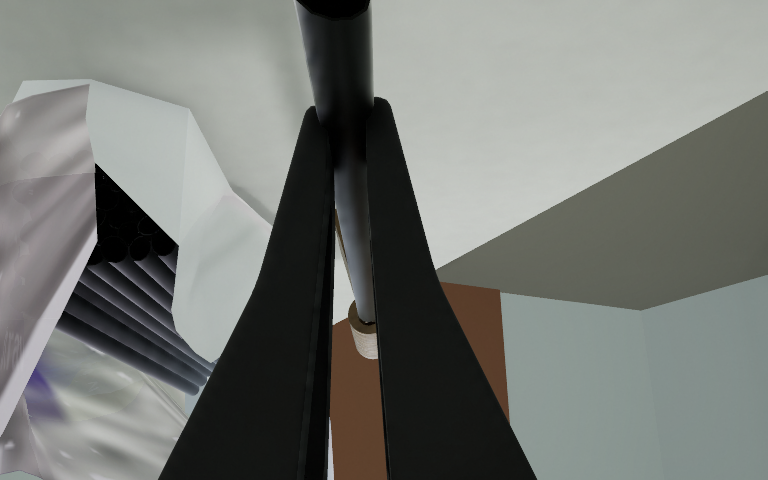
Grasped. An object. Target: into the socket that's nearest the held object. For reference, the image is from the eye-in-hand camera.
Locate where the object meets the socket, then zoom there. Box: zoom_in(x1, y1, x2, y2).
zoom_in(340, 240, 440, 340)
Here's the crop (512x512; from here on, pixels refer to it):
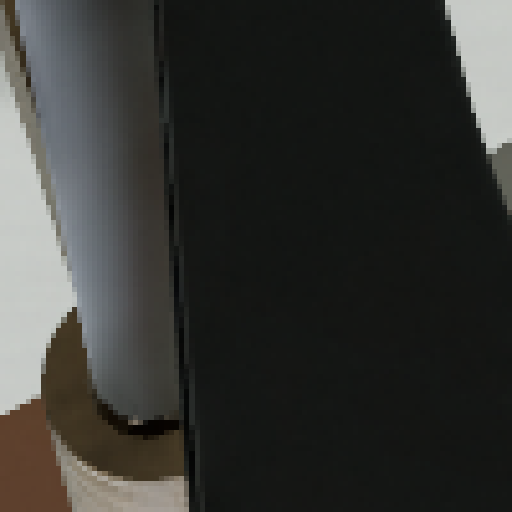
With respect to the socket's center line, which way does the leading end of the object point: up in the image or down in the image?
up
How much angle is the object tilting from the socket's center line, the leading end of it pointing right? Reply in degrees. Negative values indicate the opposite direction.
-1
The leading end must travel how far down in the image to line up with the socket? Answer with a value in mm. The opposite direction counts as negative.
0
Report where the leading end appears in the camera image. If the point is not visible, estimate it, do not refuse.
[144, 367]
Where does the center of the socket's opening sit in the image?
[147, 378]
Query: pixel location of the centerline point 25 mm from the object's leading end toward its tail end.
[138, 316]
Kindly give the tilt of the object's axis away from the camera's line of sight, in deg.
9
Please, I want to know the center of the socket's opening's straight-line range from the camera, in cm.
31.4 cm
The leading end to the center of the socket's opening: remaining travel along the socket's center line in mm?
Unclear when looking along the axis: about 0 to 26 mm. A side view would help.
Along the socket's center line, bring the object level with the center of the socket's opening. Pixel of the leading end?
[147, 383]
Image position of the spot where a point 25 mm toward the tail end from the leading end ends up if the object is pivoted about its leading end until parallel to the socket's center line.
[132, 289]
